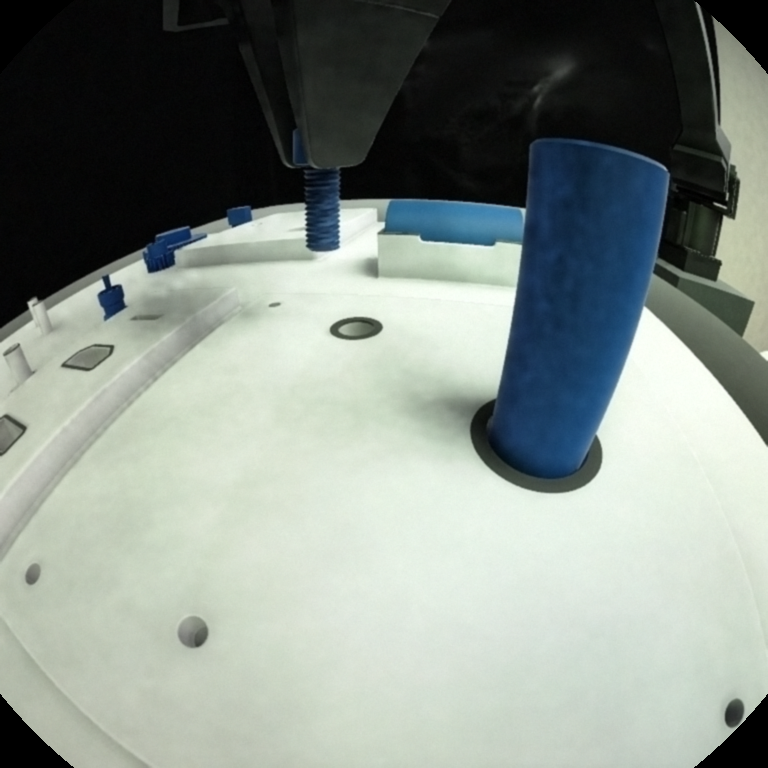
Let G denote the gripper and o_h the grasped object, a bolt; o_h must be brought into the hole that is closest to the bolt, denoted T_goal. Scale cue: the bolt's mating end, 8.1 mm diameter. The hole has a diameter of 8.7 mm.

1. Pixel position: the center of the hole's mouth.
(356, 327)

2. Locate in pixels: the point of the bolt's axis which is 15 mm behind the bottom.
(322, 185)

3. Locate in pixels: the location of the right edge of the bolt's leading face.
(340, 246)

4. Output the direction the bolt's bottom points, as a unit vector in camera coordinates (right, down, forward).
[-0.05, 0.78, 0.63]

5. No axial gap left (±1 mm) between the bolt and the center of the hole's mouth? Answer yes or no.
No

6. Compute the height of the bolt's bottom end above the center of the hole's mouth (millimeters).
18.6 mm

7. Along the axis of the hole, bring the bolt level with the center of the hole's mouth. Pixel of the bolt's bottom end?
(329, 317)

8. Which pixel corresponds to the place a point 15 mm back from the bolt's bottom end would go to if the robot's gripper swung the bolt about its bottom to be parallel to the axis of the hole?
(318, 185)

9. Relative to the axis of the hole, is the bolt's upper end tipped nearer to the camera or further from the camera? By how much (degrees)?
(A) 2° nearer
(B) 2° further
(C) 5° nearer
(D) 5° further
C

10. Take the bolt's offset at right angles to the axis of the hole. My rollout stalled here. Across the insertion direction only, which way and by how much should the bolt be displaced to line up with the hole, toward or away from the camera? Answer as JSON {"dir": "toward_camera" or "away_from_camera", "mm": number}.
{"dir": "toward_camera", "mm": 7.3}

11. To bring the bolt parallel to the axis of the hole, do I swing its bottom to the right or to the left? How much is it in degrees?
Right, 3°

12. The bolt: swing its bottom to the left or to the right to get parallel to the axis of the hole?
Right
